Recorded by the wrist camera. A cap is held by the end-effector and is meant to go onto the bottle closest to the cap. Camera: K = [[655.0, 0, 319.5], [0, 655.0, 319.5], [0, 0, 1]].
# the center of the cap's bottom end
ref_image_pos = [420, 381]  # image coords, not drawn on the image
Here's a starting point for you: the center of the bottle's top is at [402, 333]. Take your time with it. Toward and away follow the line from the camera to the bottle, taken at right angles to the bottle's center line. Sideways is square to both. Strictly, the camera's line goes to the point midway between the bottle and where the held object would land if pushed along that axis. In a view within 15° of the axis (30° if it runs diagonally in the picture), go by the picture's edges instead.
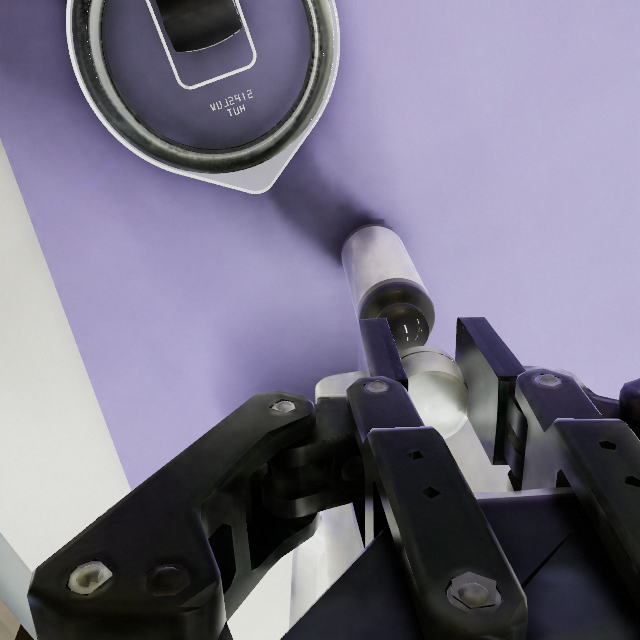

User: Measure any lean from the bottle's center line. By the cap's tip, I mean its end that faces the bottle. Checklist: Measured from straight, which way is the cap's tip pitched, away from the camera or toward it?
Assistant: The tip is pitched 4° away from the camera.
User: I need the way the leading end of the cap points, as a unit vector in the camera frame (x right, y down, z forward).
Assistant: [-0.04, -0.40, 0.92]
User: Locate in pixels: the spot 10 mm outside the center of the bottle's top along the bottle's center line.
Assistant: [408, 350]
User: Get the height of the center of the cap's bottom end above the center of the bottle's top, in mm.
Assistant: 24.2 mm
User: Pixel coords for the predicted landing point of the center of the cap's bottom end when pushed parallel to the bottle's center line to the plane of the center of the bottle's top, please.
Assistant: [404, 338]
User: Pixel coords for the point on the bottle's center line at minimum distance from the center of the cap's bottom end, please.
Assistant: [418, 376]
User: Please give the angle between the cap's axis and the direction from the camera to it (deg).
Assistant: 31°
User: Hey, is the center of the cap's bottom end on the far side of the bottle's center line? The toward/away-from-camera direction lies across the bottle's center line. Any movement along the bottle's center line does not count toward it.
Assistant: yes
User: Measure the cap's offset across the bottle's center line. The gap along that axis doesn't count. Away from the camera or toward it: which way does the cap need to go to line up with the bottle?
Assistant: toward
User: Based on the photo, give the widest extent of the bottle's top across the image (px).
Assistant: 55 px
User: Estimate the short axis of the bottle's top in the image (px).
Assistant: 47 px
